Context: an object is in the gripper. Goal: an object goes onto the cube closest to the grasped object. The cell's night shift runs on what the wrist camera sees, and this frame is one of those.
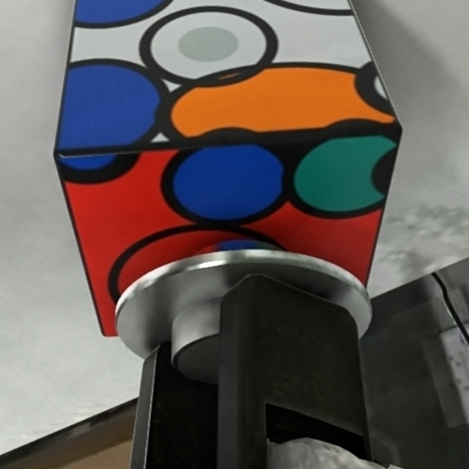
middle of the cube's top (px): (230, 251)
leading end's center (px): (238, 268)
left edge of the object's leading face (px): (185, 272)
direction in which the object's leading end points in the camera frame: [-0.01, -0.76, 0.65]
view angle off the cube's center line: 53 degrees
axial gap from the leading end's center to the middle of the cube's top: 3.5 mm
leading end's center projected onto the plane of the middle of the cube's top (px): (237, 253)
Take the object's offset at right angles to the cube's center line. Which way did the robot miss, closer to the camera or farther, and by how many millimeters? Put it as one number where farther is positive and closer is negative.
+0.9 mm
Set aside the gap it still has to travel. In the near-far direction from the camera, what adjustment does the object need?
Move it nearer the camera.
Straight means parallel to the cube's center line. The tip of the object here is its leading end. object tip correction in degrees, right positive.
-3
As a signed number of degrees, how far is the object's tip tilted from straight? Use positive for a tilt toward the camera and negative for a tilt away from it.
+5°
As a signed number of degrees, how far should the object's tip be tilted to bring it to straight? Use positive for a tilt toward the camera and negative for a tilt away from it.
-5°
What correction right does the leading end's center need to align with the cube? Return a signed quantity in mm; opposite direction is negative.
-1.2
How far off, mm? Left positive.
-1.2 mm
